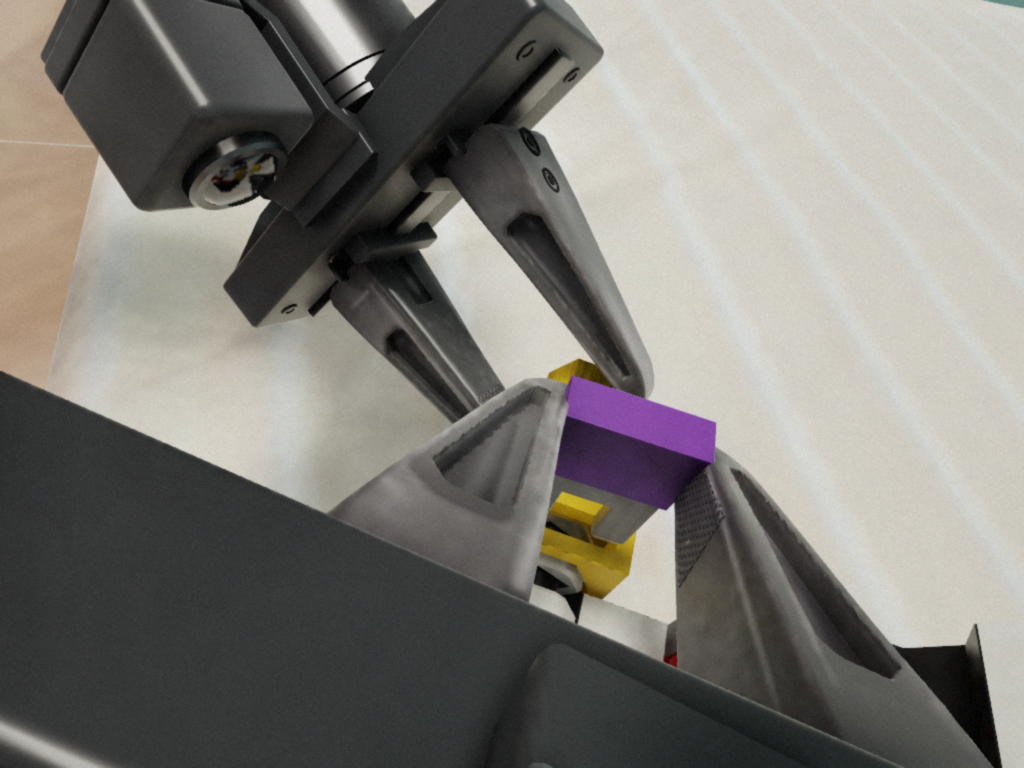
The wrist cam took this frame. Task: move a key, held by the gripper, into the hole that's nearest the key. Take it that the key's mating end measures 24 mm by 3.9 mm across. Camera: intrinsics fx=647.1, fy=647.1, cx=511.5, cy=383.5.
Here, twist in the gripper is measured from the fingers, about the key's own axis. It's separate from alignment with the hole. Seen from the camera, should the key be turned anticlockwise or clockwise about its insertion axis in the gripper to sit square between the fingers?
Clockwise
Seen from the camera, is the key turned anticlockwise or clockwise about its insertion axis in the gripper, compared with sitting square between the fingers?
Anticlockwise
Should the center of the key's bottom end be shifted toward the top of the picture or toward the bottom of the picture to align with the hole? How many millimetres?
Up, 3.3 mm
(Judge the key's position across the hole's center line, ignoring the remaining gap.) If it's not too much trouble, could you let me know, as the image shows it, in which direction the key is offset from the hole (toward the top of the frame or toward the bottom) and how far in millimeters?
Toward the bottom of the frame, 3.3 mm
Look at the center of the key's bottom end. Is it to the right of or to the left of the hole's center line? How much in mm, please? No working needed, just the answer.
Left, 1.7 mm
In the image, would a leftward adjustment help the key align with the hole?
No
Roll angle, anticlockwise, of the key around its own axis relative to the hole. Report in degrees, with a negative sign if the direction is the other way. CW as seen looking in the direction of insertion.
2
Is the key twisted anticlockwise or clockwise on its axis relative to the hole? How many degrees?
Anticlockwise, 2°
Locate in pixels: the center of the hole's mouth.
x=564, y=519
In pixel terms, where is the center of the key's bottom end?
x=564, y=524
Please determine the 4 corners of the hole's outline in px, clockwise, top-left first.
x=514, y=487, x=621, y=525, x=616, y=552, x=507, y=512
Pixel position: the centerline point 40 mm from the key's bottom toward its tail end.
x=636, y=426
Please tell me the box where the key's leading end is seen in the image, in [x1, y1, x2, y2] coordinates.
[511, 501, 617, 546]
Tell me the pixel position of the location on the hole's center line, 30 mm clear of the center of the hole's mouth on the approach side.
x=612, y=451
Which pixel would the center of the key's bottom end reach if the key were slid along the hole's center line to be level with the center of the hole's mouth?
x=557, y=533
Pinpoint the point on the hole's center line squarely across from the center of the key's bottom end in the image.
x=571, y=509
